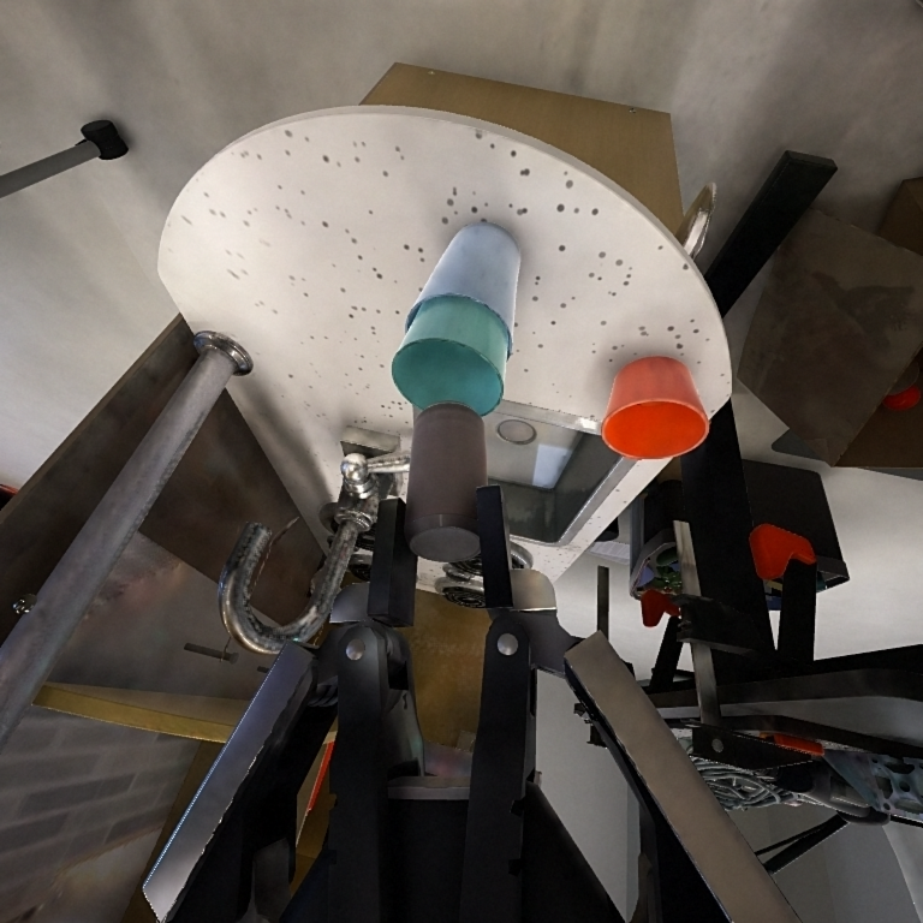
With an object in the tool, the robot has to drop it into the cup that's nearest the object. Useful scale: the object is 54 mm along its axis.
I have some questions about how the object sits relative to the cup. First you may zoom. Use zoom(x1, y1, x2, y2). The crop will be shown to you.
zoom(290, 290, 650, 650)
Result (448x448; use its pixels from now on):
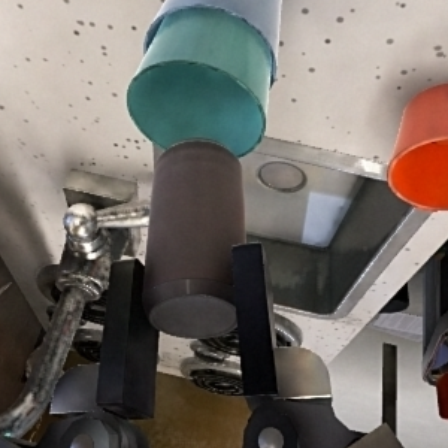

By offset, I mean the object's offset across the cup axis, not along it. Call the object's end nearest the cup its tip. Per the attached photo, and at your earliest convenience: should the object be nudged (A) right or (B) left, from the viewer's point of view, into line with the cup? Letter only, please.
B

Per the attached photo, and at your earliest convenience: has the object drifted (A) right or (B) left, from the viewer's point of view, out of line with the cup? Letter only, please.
A

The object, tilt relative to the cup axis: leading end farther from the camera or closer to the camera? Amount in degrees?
Farther, 9°

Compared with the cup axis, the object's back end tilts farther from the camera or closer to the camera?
Closer

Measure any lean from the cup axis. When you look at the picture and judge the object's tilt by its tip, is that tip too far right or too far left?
The tip is too far left.

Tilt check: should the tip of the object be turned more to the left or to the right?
right
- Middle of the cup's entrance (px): [195, 116]
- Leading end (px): [198, 165]
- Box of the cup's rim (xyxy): [129, 64, 261, 159]
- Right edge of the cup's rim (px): [259, 136]
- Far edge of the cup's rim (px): [184, 155]
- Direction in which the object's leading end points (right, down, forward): [0.00, -0.78, 0.63]
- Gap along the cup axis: 1.9 cm
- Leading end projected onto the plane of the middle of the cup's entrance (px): [211, 120]
